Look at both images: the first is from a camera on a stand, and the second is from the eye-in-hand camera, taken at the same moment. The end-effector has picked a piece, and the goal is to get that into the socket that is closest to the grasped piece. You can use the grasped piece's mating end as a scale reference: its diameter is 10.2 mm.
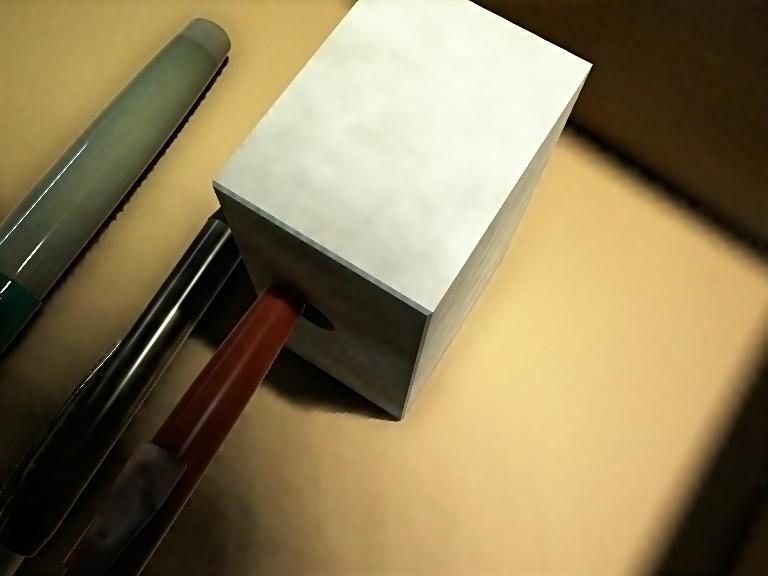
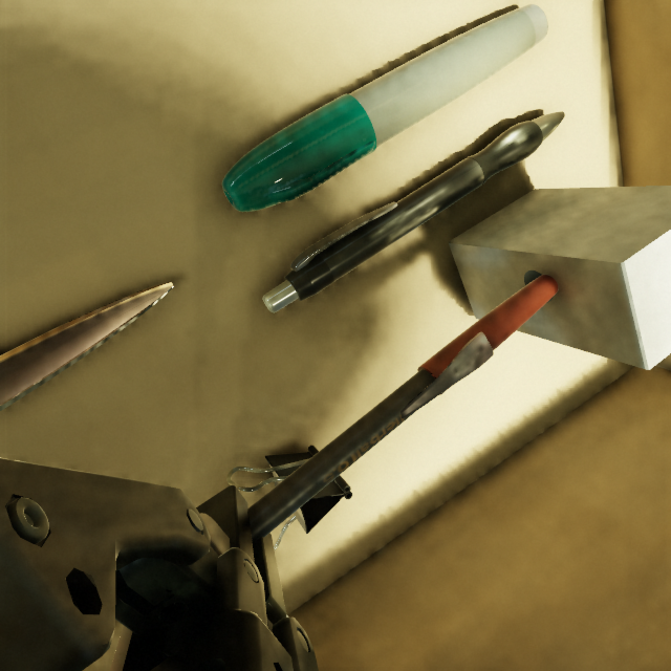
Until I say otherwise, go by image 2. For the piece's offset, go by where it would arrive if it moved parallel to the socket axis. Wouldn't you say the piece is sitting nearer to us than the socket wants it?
Yes
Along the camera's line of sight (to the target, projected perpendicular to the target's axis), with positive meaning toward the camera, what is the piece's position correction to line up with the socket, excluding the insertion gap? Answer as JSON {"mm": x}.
{"mm": -7.5}
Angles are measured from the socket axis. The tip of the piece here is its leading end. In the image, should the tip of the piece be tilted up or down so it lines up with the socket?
down
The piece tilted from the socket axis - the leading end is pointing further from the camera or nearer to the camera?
Further
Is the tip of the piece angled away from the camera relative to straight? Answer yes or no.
yes
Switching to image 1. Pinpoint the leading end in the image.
(288, 294)
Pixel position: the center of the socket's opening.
(306, 311)
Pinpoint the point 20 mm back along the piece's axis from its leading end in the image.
(225, 386)
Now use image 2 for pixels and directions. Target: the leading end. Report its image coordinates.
(549, 283)
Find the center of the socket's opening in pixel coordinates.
(538, 286)
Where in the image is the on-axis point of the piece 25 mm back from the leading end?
(498, 325)
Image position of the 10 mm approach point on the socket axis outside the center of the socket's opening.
(516, 300)
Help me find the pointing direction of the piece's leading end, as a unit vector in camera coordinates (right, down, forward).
[0.77, -0.57, 0.29]
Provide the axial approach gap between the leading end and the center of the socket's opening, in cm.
0.08
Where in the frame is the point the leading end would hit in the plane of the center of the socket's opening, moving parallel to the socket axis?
(551, 282)
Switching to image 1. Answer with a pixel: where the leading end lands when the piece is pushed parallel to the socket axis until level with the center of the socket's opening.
(290, 290)
